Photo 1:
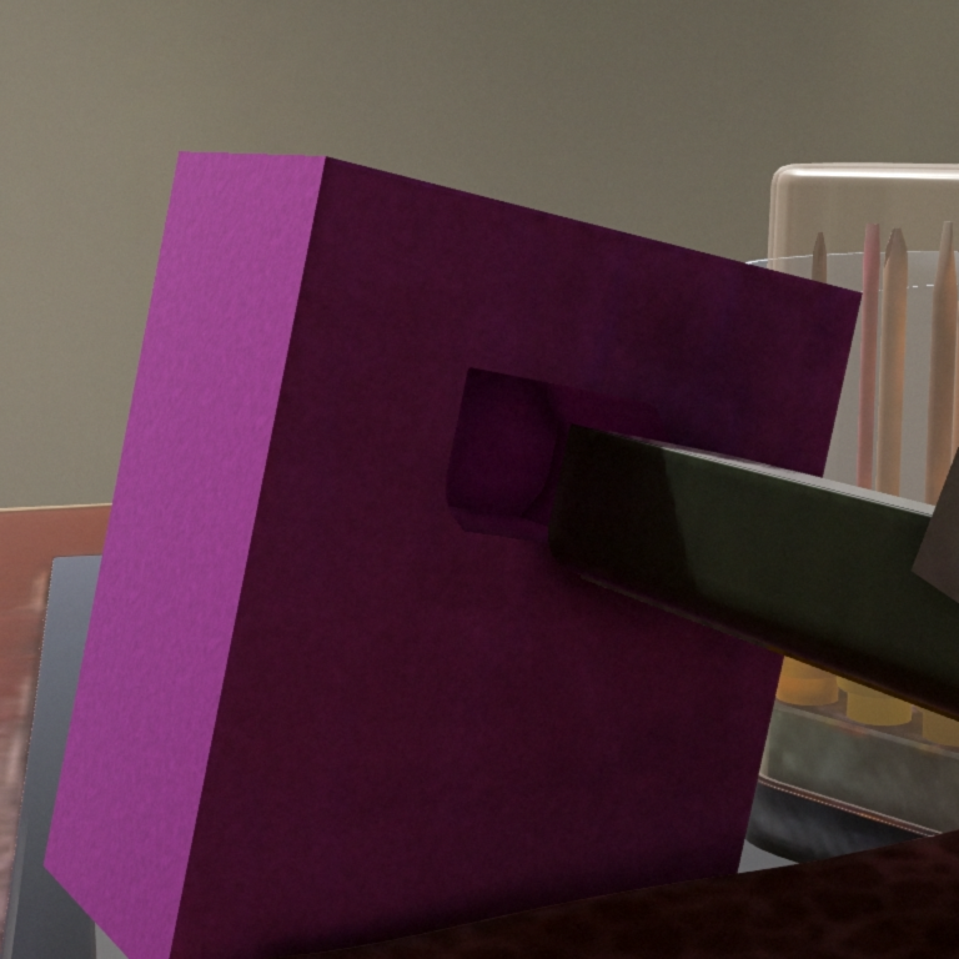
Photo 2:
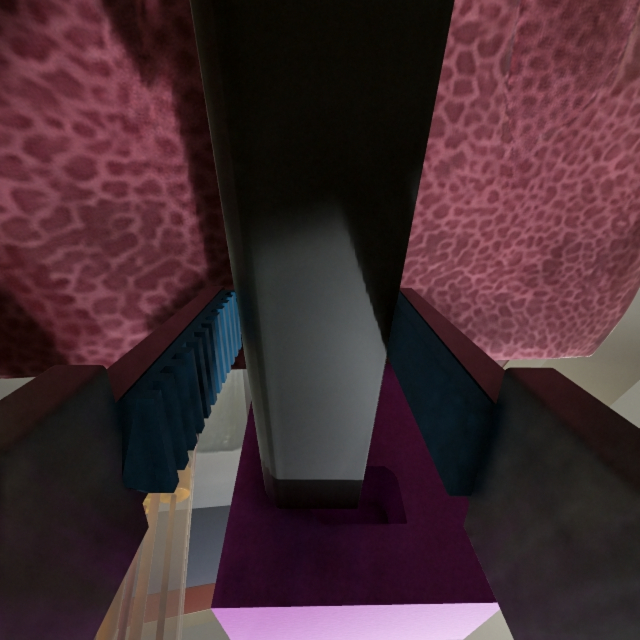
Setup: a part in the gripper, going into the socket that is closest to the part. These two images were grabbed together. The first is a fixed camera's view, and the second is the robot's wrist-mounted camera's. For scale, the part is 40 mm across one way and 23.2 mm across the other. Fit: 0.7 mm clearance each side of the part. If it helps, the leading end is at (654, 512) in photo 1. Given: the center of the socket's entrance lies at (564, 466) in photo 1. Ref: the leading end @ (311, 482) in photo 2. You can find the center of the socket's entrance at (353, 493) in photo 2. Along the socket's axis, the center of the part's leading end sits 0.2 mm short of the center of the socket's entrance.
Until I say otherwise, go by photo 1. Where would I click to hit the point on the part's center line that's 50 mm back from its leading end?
(862, 576)
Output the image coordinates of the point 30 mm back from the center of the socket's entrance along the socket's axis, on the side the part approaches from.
(678, 498)
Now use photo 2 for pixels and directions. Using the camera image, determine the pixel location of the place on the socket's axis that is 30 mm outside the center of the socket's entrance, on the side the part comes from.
(360, 454)
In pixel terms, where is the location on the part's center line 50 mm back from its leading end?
(311, 410)
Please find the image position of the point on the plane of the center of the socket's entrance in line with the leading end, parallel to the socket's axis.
(311, 482)
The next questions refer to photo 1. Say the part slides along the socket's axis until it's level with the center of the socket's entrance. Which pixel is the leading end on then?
(654, 512)
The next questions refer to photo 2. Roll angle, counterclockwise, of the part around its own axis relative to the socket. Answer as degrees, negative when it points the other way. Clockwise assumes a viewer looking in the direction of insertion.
-0.8
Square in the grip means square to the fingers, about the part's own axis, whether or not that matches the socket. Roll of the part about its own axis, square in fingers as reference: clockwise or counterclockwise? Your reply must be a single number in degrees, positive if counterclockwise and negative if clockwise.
-0.3
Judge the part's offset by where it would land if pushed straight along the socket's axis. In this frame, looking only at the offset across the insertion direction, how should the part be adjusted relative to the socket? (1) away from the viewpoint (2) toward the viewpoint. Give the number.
2
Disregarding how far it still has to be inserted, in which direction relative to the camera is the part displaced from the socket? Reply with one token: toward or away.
away
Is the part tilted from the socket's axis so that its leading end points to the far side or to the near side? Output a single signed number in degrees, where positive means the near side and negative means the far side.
0.2
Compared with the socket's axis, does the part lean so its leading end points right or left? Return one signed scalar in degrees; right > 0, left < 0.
-0.2
